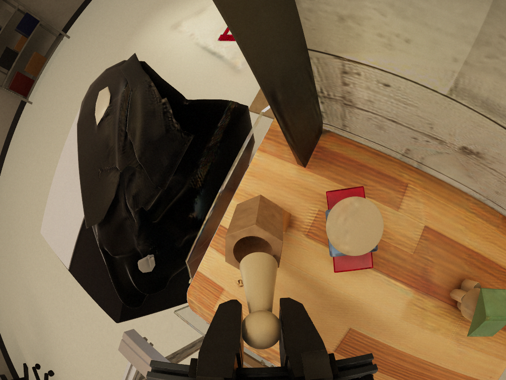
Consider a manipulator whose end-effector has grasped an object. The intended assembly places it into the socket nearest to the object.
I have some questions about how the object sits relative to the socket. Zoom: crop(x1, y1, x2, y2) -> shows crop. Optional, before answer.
crop(200, 220, 350, 370)
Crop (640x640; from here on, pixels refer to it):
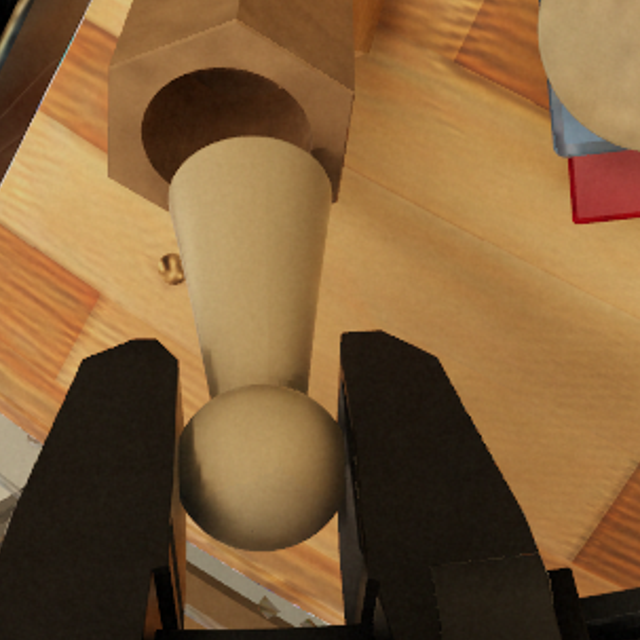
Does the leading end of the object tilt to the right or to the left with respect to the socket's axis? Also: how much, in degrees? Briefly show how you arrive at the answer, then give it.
Leading end at x=250, y=198
50 mm back along its center line: x=262, y=474
If it were straight, that would be at x=216, y=467
The difference has a component of 46.7 px to the right
At about 8.84 px/mm, that's 46.7 / 8.84 = 5.3 mm
Its tail end leans asin(5.3 / 50) = 6° that way, so its leading end points to the left
Answer: 6° left
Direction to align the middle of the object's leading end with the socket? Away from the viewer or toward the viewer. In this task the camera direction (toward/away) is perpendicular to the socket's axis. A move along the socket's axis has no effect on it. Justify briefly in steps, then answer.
Leading end at x=250, y=198, socket at x=226, y=139
Gap along the axis ≈ 10.3 mm
Pushed straight in, it lands at x=255, y=157
Its miss has a component of 13.5 px away from the viewer
Scale that way ≈ 5.03 px/mm
Offset = 13.5 / 5.03 = 2.7 mm
Answer: toward
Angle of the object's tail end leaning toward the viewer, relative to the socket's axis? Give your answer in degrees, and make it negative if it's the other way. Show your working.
If it were straight, the object would be seen about 40° from end-on
It's seen about 41° from end-on
Its tail end leans 41 - 40 = 1° away from the viewer, so its leading end points toward the viewer
Answer: -1
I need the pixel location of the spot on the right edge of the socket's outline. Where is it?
x=311, y=150
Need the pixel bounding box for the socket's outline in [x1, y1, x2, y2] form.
[141, 68, 311, 204]
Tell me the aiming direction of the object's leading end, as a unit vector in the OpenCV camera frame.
[-0.01, -0.39, 0.92]
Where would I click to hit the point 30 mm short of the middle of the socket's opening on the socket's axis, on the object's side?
x=204, y=270
